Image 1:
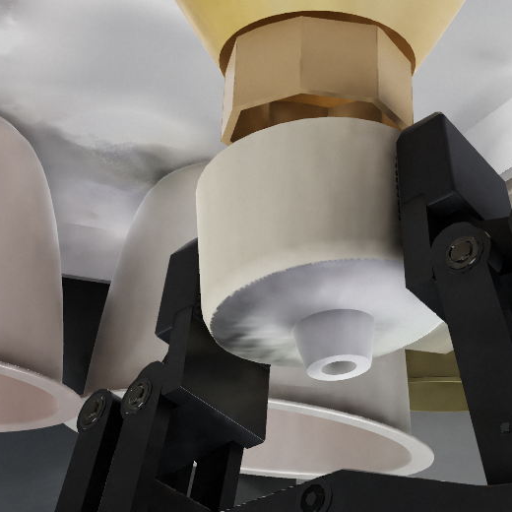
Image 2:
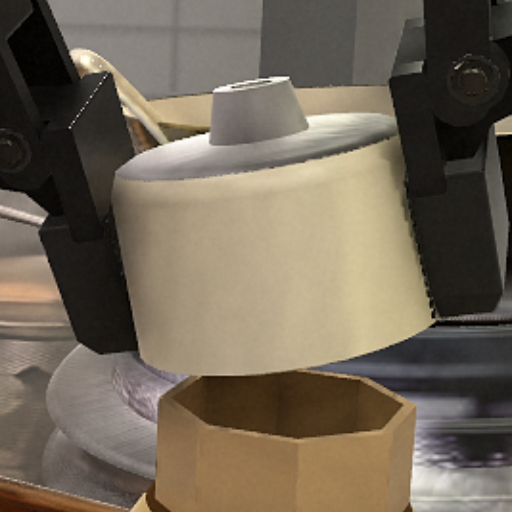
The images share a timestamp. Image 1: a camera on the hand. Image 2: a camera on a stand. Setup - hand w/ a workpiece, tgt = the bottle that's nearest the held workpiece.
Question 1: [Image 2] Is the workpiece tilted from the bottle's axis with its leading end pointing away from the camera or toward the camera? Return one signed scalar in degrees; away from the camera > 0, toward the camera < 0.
1
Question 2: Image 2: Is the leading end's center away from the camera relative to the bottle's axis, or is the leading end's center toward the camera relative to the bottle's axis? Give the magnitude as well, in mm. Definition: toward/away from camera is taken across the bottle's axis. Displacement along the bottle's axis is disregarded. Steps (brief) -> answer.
Image 2: leading end at (292, 336), bottle at (287, 400)
Image 1: leading end at (312, 182), bottle at (315, 136)
Let g be the gap along the axis, d the offset away from image 2's camera, and s the offset to the right in image 2
s ≈ 0.1 mm
In image 2 it looks 7.8 mm out along the axis: 0.96 g + 0.3 d = 7.8
In image 1 it looks -0.3 mm across the axis (right is positive): 0.75 d - 0.66 s = -0.3
Solving: g = 8.2 mm, d = -0.3 mm
Answer: toward, 0.3 mm
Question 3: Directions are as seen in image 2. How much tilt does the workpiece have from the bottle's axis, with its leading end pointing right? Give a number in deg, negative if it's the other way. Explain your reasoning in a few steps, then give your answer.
Leading end at (292, 336)
30 mm back along its center line: (252, 91)
If it were straight, that would be at (306, 87)
The difference has a component of 53.8 px left
At about 8.59 px/mm, that's 53.8 / 8.59 = 6.3 mm
Its back end leans asin(6.3 / 30) = 12° that way, so its leading end points right
Answer: 12
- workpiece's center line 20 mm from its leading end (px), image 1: (327, 297)
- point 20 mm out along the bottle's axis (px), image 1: (313, 253)
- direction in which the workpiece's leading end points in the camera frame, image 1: [-0.09, -0.80, 0.60]
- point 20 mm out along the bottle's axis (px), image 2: (296, 240)
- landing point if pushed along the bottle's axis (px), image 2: (288, 401)
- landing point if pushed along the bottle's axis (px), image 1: (313, 135)
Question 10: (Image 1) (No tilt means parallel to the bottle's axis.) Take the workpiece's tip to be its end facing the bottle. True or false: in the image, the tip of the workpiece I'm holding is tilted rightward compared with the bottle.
False
